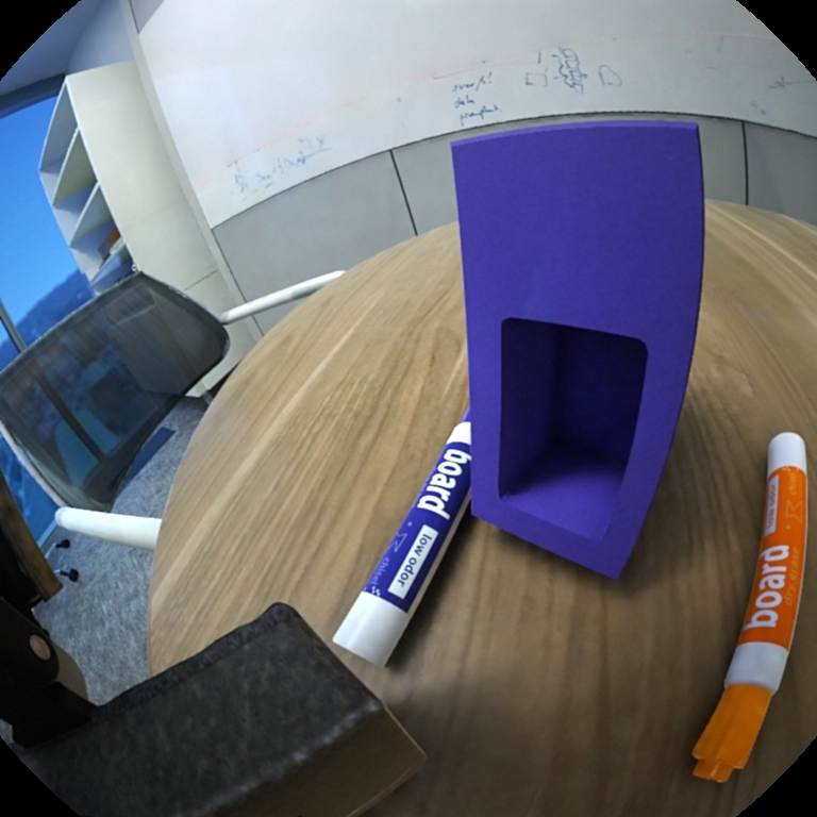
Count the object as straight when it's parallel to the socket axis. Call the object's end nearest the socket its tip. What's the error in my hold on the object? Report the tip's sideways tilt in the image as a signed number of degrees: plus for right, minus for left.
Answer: 2°

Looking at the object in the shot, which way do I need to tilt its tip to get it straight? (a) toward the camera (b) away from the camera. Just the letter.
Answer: b

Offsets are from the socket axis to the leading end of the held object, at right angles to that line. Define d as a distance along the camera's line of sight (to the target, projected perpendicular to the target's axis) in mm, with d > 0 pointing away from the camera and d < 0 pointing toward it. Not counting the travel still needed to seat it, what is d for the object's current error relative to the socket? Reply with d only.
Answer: 34
